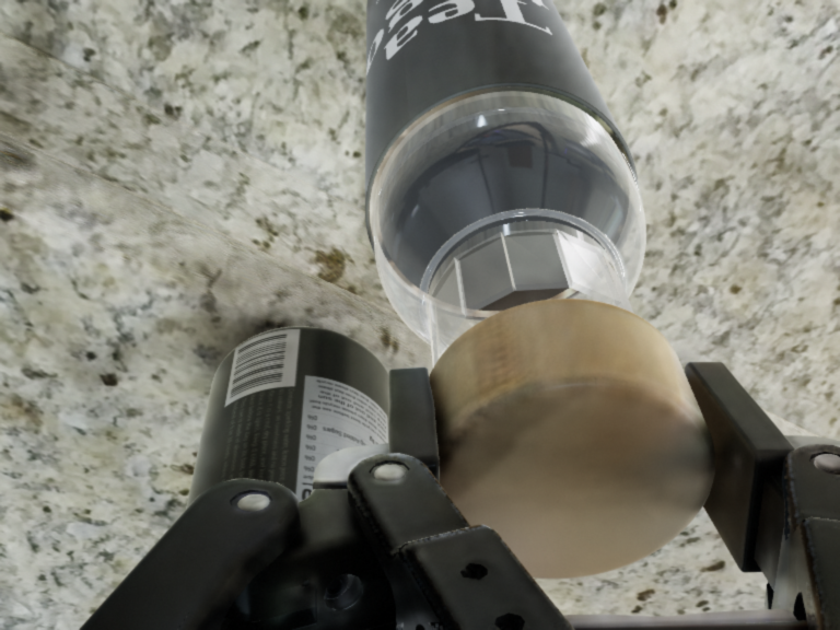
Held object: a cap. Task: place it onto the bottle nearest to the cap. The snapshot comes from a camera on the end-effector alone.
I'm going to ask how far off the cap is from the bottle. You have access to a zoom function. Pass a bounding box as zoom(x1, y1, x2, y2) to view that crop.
zoom(390, 90, 770, 470)
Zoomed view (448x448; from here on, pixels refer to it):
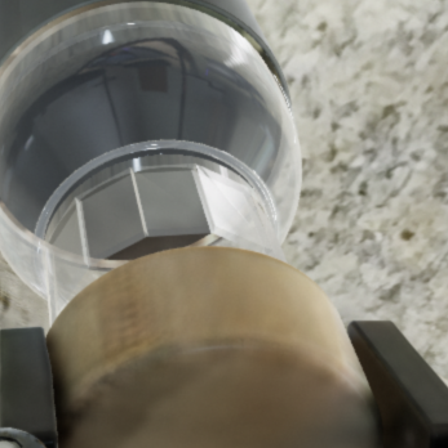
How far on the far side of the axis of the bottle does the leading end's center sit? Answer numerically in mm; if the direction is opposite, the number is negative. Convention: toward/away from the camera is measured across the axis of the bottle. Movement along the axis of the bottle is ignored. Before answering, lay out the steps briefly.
Leading end at x=190, y=368, bottle at x=174, y=328
Gap along the axis ≈ 12.7 mm
Pushed straight on, it lands at x=177, y=318
Its miss has a component of 9.0 px toward the camera
Scale that way ≈ 4.31 px/mm
Offset = 9.0 / 4.31 = 2.1 mm
Answer: -2.1
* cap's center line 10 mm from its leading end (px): x=200, y=411
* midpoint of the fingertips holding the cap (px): x=187, y=370
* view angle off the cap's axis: 43°
